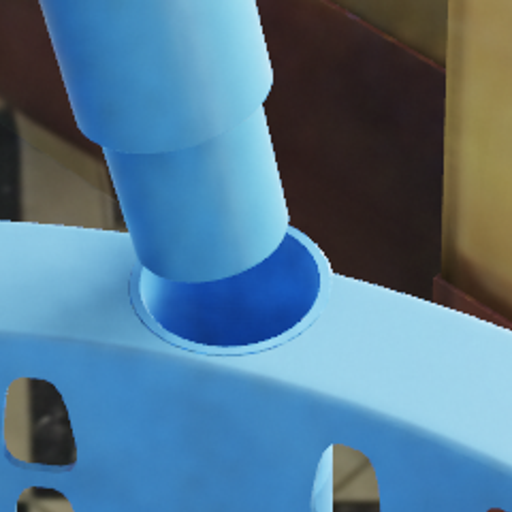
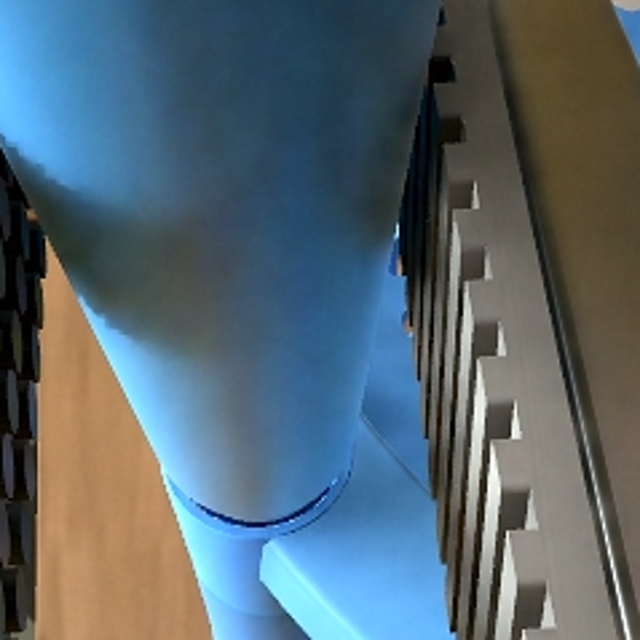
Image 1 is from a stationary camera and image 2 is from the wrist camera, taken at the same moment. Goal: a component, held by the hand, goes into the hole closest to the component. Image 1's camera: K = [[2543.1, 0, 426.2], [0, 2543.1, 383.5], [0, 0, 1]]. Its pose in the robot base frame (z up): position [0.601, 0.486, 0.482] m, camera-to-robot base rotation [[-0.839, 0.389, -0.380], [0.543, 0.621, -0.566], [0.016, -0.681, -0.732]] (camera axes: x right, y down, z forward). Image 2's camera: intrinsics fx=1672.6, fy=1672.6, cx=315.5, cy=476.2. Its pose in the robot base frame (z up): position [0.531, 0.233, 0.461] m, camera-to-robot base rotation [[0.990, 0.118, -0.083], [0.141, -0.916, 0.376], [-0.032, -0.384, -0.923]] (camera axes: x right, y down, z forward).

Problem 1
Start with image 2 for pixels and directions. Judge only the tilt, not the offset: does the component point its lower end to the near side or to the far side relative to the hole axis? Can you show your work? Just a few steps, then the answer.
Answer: Lower end at (257, 447)
50 mm back along its center line: (243, 342)
If it were straight, that would be at (220, 213)
The difference has a component of 123.2 px to the near side
At about 10.38 px/mm, that's 123.2 / 10.38 = 11.9 mm
Its rear end leans asin(11.9 / 50) = 14° that way, so its lower end points to the far side
Final answer: far side
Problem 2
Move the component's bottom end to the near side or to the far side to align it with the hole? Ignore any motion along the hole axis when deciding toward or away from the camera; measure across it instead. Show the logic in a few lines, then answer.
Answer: Image 2: lower end at (257, 447), hole at (257, 448)
Image 1: lower end at (212, 237), hole at (230, 281)
Let g be the gap along the axis, d the offset away from image 2's camera, and s the offset to the right in image 2
s ≈ 0.0 mm
In image 2 it looks 0.1 mm out along the axis: 0.4 g + 0.91 d = 0.1
In image 1 it looks 5.0 mm out along the axis: 0.71 g - 0.5 d - 0.5 s = 5.0
Solving: g = 5.4 mm, d = -2.3 mm
Final answer: far side
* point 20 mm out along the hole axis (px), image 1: (222, 146)
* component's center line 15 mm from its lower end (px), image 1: (181, 123)
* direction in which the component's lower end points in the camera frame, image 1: [0.17, 0.77, 0.61]
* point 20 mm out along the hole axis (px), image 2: (245, 372)
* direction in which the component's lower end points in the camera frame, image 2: [-0.01, 0.16, 0.99]
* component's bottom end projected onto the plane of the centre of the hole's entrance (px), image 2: (260, 466)
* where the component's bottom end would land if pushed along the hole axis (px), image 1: (215, 272)
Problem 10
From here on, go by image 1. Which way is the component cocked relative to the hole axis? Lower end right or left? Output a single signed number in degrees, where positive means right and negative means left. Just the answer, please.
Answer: +10
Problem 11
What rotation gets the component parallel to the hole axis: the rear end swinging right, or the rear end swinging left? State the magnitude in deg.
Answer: 10° right
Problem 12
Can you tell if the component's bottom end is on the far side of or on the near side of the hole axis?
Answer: far side
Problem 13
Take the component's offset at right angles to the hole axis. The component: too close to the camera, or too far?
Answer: Too far
